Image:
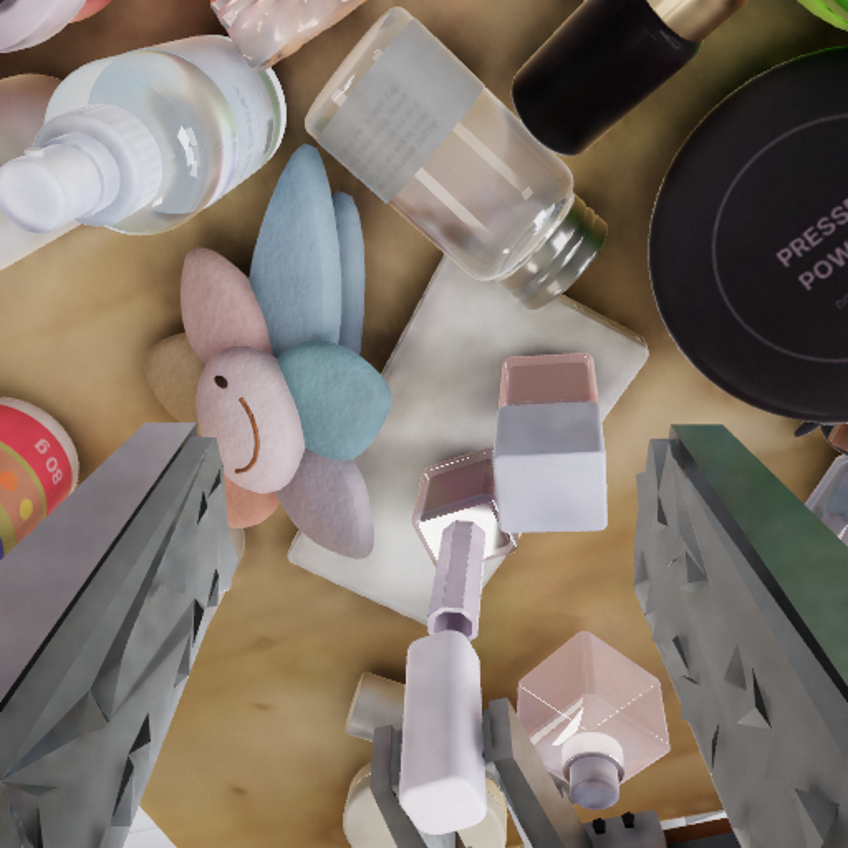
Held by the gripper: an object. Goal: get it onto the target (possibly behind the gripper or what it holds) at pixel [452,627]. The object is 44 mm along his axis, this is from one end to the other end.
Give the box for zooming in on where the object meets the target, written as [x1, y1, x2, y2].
[200, 498, 550, 848]
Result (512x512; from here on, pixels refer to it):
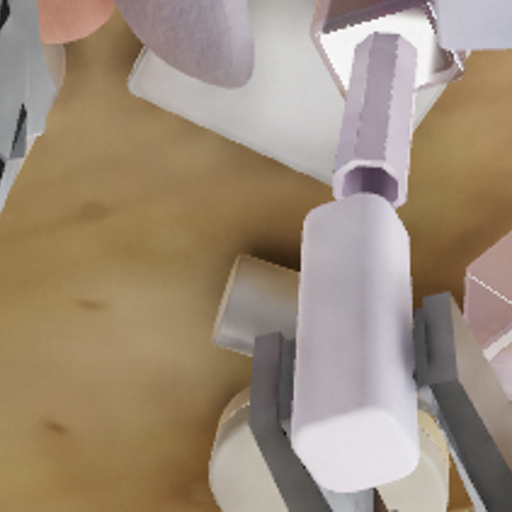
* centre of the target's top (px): (369, 188)
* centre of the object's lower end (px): (356, 231)
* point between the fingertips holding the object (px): (353, 361)
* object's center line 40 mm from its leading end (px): (355, 433)
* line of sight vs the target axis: 43 degrees
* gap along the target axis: 15 mm
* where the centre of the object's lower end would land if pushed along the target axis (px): (364, 170)
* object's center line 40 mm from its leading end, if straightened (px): (327, 434)
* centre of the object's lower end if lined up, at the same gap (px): (361, 249)
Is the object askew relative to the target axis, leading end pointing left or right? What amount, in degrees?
left, 6 degrees
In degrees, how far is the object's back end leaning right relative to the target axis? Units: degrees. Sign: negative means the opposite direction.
+6
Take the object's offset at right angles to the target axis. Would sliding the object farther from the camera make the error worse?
No
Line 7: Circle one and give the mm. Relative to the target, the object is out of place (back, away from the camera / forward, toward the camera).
Forward, toward the camera, 4 mm
